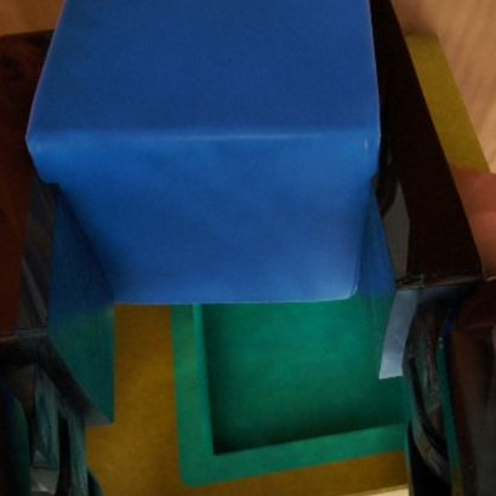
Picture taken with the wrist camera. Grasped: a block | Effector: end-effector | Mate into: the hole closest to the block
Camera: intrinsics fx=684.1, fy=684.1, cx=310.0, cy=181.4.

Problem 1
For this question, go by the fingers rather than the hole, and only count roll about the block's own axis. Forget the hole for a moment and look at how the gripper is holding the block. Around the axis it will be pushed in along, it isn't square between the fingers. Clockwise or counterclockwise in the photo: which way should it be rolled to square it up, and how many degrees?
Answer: counterclockwise, 8 degrees
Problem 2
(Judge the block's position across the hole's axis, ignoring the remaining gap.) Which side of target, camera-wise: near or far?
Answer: Far.
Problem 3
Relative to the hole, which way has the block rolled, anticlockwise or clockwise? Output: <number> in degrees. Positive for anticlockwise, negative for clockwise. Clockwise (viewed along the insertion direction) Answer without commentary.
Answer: -9
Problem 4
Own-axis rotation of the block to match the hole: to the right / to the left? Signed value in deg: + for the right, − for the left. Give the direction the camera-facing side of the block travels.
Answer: 9
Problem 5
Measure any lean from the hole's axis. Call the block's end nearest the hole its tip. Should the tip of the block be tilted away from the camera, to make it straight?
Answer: Yes
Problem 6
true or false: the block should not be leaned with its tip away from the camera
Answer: false
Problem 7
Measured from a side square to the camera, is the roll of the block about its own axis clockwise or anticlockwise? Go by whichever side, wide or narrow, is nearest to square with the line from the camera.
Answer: clockwise
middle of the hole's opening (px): (298, 329)
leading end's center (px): (237, 199)
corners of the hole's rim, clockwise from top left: (188, 252), (376, 225), (426, 418), (203, 457)
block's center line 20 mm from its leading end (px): (221, 91)
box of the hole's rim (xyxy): [188, 225, 426, 457]
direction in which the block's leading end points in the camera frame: [0.00, 0.59, 0.81]
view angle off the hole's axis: 23 degrees
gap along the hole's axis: 34.6 mm
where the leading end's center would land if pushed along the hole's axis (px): (253, 310)
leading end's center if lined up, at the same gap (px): (297, 222)
